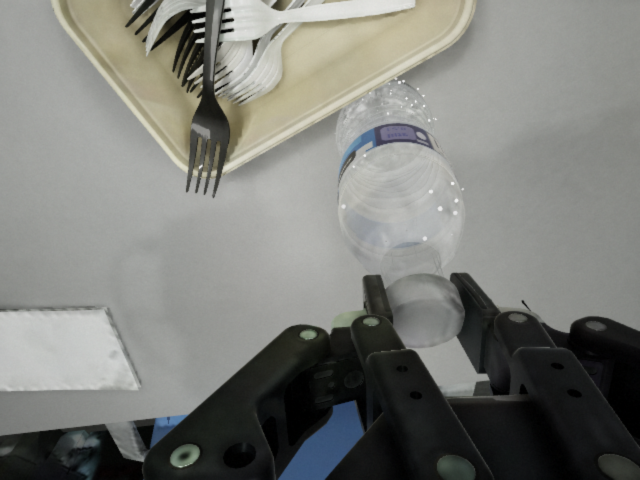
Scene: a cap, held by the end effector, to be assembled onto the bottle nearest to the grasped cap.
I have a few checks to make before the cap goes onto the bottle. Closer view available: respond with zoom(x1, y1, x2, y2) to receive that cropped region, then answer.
zoom(360, 210, 500, 350)
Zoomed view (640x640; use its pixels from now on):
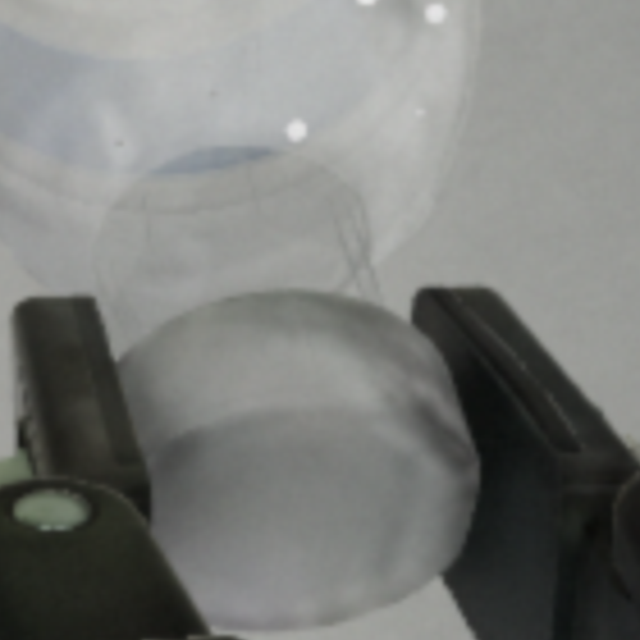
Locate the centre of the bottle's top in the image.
(244,322)
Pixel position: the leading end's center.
(266,410)
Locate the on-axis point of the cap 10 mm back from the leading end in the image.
(288,506)
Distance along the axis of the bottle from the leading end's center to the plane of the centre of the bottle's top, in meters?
0.0091 m
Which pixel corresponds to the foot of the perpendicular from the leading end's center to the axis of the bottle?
(258,392)
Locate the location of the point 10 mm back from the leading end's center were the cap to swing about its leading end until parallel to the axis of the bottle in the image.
(283,495)
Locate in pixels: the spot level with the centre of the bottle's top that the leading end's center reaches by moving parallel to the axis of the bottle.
(251,339)
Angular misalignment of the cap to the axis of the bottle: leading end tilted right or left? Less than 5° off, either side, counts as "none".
none
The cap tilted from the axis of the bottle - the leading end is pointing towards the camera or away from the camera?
towards
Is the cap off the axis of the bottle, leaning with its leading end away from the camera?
no
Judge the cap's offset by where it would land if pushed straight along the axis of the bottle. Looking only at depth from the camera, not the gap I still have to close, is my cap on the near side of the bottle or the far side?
It's on the far side.
